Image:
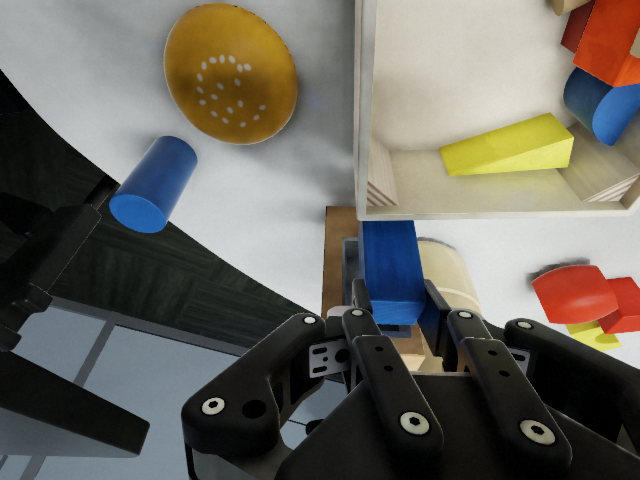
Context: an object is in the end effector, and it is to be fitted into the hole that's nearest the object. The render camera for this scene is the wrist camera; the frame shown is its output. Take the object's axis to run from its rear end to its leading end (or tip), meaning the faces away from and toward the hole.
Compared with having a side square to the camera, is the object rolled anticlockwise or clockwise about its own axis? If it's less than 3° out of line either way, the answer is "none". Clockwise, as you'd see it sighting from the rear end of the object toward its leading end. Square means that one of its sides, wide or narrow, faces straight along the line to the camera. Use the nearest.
anticlockwise
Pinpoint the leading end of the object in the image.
[383, 276]
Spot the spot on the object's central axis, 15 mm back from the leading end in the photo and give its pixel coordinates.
[387, 262]
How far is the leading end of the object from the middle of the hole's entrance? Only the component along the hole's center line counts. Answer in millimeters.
4.2 mm
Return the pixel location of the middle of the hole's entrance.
[372, 280]
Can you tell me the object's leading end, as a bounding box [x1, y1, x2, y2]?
[357, 235, 415, 325]
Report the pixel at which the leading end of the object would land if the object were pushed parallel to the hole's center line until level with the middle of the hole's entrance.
[382, 280]
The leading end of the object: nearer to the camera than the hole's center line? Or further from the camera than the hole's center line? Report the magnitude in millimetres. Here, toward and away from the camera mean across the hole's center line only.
2.4 mm further
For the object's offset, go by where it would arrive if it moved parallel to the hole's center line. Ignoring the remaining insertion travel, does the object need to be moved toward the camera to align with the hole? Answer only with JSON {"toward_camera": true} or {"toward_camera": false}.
{"toward_camera": true}
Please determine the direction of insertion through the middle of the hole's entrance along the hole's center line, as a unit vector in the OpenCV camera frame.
[-0.01, 0.68, 0.74]
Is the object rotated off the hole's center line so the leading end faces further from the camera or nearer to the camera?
further
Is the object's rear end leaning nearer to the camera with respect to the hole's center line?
yes
